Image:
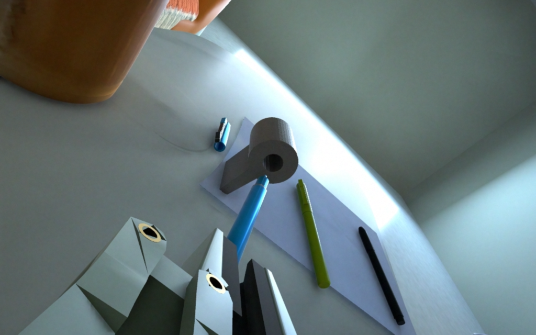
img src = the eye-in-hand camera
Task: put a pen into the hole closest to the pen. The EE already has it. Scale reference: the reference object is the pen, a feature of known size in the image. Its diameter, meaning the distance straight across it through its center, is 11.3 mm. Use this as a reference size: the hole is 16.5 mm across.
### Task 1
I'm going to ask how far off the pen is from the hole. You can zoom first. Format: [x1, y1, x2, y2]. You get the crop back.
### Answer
[220, 130, 320, 230]
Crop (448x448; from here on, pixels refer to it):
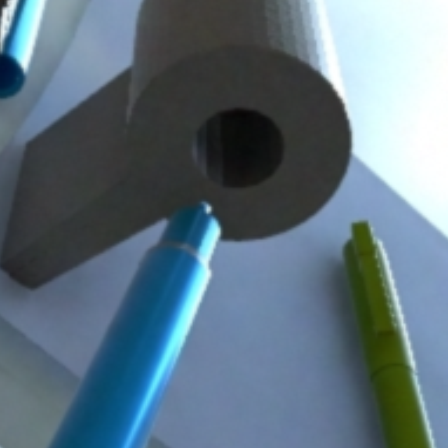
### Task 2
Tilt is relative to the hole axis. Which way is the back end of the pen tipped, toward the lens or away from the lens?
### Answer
Toward the lens
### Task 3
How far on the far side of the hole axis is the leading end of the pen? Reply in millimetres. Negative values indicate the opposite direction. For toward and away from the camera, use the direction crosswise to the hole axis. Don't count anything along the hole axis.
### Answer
4
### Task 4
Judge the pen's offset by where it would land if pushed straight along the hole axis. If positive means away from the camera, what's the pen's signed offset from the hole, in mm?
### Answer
+4 mm
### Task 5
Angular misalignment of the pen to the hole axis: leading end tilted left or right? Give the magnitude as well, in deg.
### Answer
right, 12°
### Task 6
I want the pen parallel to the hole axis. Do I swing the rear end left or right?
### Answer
right
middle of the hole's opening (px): (238, 149)
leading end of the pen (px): (204, 206)
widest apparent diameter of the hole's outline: 92 px
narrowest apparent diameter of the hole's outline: 79 px
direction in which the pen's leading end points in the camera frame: [0.19, -0.42, 0.89]
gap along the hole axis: 13 mm
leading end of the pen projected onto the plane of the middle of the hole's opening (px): (204, 168)
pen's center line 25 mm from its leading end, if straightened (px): (205, 294)
